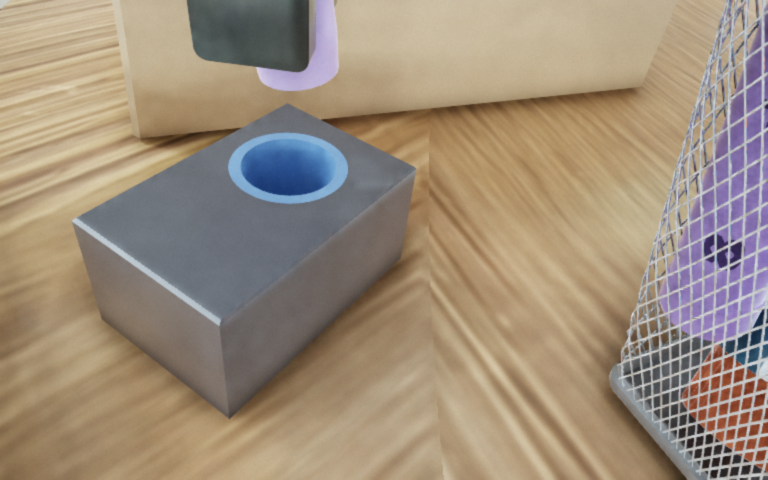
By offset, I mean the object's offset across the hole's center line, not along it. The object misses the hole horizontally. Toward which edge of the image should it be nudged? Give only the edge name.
left
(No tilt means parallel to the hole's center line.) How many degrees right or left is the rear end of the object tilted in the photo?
9.2° left.
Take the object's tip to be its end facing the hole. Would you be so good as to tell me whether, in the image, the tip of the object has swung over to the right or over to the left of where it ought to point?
It has swung 9.2° over to the right.
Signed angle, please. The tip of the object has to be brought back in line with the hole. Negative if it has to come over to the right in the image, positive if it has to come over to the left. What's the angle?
9.2°
